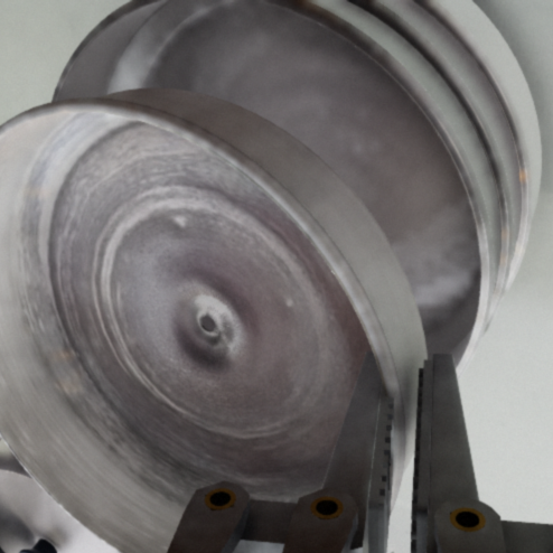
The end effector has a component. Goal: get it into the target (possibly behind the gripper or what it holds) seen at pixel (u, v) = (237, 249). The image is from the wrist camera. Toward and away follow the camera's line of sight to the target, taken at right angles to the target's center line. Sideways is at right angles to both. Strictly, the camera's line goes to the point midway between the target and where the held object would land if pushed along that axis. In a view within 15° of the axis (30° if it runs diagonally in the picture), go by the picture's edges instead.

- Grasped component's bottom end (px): (210, 321)
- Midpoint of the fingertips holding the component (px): (407, 399)
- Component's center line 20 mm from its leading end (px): (175, 349)
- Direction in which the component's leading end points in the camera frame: [0.54, -0.46, 0.70]
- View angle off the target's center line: 42.2°
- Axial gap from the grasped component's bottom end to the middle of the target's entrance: 15.1 mm
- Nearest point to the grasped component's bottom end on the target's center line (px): (213, 272)
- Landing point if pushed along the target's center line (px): (234, 297)
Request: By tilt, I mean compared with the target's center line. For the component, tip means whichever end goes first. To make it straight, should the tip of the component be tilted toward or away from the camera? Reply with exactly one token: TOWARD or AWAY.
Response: TOWARD
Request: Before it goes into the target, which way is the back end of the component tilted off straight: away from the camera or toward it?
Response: The back end is tilted 4.1° toward the camera.
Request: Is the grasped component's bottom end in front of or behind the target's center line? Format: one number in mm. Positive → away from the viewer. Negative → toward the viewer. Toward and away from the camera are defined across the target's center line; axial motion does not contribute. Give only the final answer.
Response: 16.2
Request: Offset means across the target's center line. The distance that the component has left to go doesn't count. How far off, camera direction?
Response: 16.2 mm too far from the camera.
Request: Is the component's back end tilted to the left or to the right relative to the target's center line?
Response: Left
